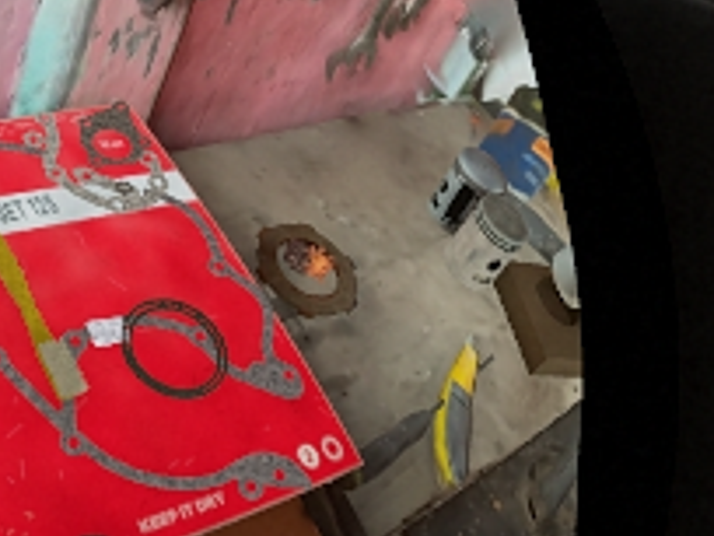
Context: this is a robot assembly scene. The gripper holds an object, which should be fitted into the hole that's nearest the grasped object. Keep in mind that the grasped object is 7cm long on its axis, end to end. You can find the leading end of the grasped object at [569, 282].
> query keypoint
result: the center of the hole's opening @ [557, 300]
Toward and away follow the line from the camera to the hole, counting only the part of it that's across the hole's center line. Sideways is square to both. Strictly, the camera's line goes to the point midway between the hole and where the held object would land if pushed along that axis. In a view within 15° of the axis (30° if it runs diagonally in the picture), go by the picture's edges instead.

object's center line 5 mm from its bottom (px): [572, 280]
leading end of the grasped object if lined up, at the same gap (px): [572, 284]
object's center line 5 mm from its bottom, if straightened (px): [572, 279]
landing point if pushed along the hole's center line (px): [553, 299]

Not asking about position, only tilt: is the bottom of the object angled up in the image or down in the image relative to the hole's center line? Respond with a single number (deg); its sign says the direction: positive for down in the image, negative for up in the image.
-10

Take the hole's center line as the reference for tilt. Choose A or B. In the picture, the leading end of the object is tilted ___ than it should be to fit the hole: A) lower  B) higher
B

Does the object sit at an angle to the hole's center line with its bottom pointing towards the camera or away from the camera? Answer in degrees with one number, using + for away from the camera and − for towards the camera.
-1

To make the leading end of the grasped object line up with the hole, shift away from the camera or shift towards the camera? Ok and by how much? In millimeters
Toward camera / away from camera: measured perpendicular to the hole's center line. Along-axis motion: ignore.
Hard to tell from this view: somewhere between 2.0 mm towards and 27.0 mm away. I'd look again from closer, or from another side.

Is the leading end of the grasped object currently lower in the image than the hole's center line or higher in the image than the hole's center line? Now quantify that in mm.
Hard to tell from this view: probably between 7.0 mm higher and 8.0 mm lower. A closer look or another angle would help.
